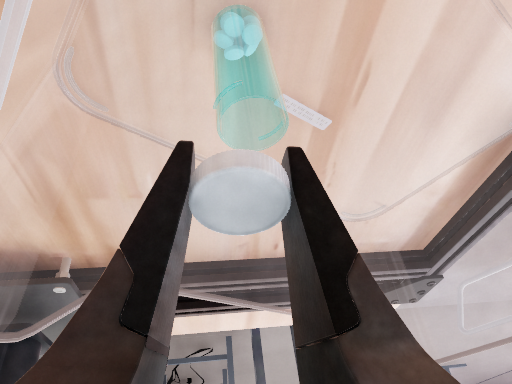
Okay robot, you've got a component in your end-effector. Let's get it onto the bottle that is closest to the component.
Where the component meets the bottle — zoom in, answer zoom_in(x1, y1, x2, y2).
zoom_in(130, 70, 340, 280)
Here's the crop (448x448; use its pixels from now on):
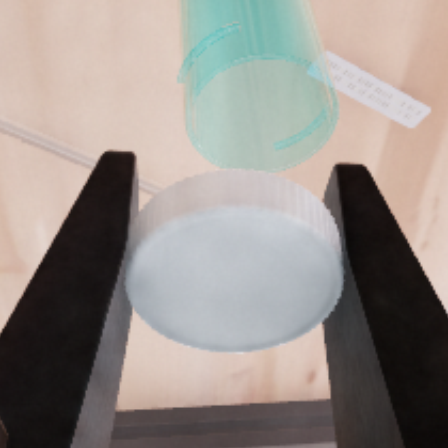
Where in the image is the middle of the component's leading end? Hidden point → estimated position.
[234, 249]
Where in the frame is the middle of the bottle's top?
[262, 119]
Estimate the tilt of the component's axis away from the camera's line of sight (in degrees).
45°
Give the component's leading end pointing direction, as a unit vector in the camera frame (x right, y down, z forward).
[-0.05, -0.72, 0.69]
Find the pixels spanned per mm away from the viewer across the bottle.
5.2
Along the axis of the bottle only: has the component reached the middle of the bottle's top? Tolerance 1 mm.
No
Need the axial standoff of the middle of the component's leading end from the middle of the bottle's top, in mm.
24.6 mm
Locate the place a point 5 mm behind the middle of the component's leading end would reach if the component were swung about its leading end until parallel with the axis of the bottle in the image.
[237, 280]
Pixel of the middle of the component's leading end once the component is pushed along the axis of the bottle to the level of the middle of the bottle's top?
[220, 119]
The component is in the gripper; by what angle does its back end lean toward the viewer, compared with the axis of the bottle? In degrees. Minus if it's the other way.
+5
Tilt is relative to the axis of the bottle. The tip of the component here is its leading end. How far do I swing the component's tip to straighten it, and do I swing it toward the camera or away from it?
5°, toward the camera
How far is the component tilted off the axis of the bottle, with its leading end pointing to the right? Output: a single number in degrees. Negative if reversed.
+3
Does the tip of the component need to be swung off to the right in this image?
No.
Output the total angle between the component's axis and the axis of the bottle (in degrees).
6°
